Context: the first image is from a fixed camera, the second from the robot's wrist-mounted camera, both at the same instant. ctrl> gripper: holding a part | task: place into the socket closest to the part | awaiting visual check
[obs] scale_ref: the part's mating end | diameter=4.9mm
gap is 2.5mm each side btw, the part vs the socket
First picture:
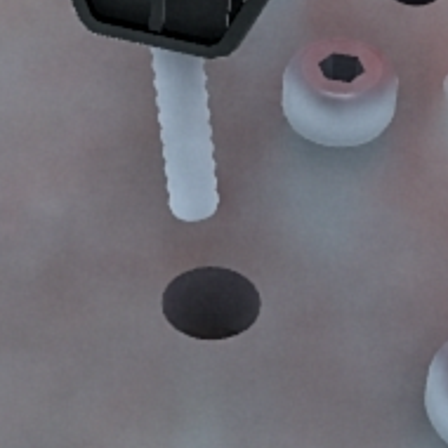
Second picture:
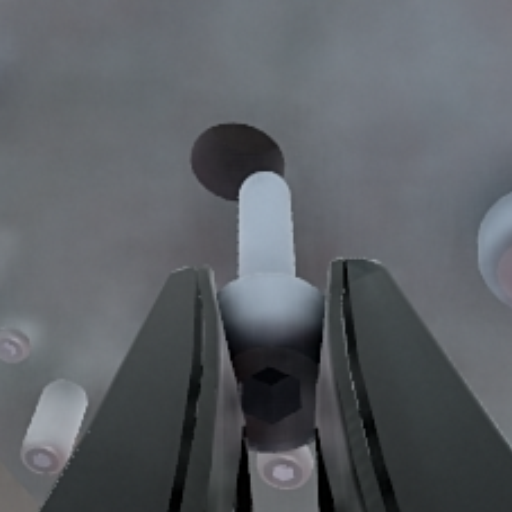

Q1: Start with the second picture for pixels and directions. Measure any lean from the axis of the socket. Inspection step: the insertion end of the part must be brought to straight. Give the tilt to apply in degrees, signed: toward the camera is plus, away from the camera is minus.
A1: 11°

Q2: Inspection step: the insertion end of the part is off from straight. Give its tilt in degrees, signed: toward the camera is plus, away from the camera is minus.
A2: -11°

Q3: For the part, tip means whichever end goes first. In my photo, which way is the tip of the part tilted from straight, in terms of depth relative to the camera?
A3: Away from the camera

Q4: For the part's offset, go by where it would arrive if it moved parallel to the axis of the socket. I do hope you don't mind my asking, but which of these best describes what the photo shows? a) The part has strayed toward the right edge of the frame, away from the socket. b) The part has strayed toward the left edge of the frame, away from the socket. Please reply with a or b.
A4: a

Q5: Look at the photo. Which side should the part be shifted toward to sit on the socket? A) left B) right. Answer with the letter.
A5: A

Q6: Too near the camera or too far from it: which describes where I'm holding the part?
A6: Too near the camera.

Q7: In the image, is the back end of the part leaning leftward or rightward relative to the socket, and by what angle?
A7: Rightward, 7°

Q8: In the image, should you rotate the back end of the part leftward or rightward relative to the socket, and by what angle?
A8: Leftward, 7°

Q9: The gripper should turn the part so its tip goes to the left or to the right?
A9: So the tip goes to the right.
